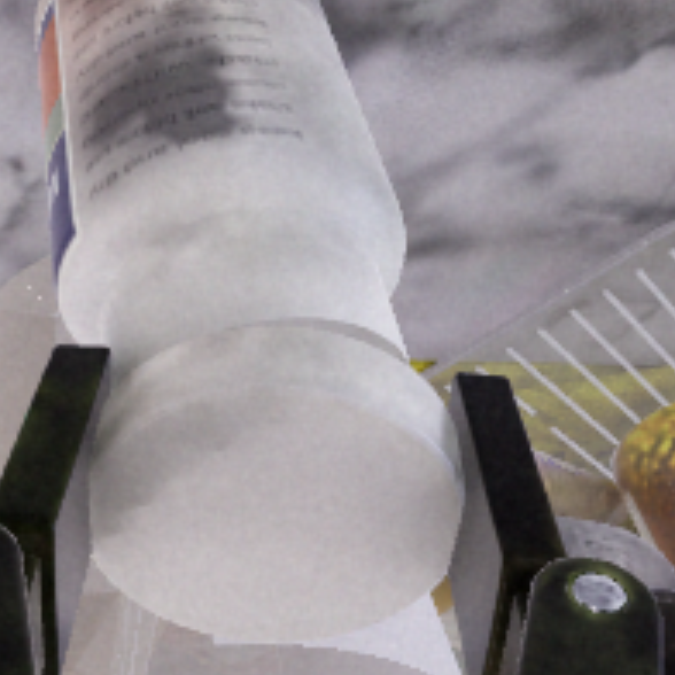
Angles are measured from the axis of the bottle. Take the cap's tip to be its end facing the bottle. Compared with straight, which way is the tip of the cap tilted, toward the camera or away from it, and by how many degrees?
Away from the camera, 11°

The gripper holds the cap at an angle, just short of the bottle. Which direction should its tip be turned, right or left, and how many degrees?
Left, 10 degrees
